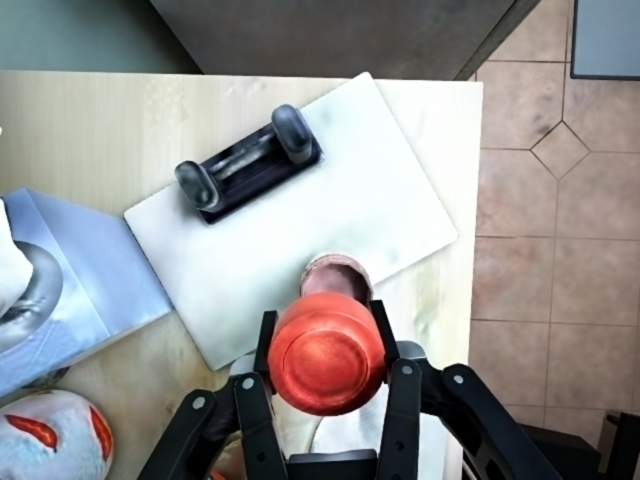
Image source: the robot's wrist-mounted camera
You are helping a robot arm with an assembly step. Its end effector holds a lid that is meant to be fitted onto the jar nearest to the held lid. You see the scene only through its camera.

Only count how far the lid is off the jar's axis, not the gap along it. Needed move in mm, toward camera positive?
13 mm
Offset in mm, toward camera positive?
-13 mm
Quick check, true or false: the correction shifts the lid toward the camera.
True
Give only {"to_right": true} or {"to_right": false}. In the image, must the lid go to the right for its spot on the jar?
{"to_right": true}
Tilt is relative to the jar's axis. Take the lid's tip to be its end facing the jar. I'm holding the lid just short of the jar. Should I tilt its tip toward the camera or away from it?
Away from the camera.
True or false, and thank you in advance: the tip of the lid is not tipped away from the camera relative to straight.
True
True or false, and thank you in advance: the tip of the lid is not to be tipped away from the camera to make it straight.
False
